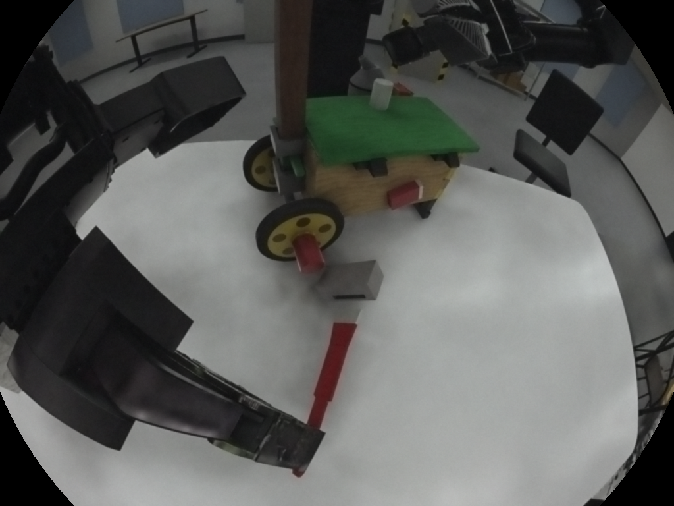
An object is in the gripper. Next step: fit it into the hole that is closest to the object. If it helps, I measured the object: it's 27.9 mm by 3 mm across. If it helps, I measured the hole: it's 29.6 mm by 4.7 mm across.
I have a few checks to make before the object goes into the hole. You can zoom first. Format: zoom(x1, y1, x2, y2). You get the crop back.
zoom(250, 270, 440, 460)
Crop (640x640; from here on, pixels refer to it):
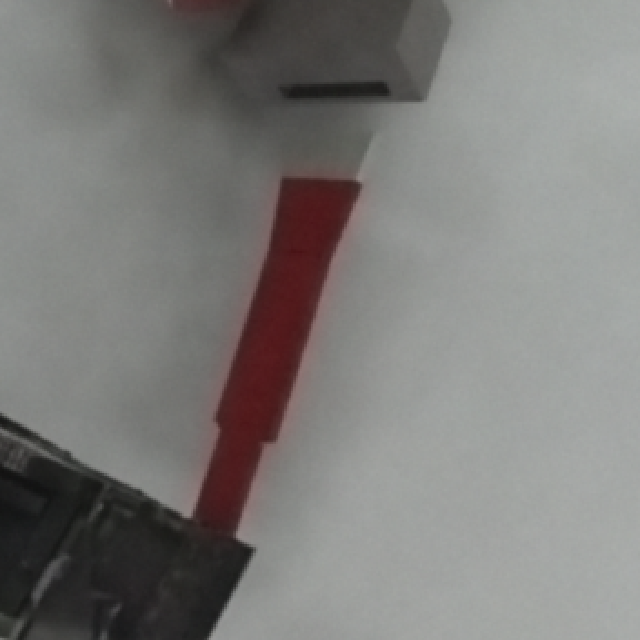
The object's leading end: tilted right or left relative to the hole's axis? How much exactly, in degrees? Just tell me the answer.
6° left
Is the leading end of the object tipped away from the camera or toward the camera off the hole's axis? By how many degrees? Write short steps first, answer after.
If it were straight, the object would be seen about 58° from end-on
It's seen about 74° from end-on
Its tail end leans 74 - 58 = 16° away from the camera, so its leading end points toward the camera
=> 16° toward
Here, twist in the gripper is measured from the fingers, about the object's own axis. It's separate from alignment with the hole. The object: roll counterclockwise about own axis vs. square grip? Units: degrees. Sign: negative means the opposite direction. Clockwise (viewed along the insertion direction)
8
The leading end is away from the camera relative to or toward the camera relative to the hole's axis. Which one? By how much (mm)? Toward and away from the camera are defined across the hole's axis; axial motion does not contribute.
5.5 mm away
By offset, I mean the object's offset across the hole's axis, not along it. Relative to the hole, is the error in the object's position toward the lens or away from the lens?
Away from the lens
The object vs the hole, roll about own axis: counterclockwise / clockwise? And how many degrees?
10° counterclockwise
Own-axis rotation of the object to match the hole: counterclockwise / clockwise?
clockwise
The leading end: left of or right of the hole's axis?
right
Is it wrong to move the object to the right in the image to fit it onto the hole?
Yes
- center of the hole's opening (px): [332, 90]
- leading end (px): [334, 133]
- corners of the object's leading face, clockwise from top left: [289, 130], [375, 130], [383, 135], [297, 135]
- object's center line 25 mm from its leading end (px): [305, 233]
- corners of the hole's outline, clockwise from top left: [276, 85], [384, 81], [392, 95], [285, 98]
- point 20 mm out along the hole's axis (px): [303, 157]
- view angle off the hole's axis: 55°
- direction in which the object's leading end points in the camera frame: [0.28, -0.84, 0.46]
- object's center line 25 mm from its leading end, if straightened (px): [297, 220]
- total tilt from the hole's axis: 17°
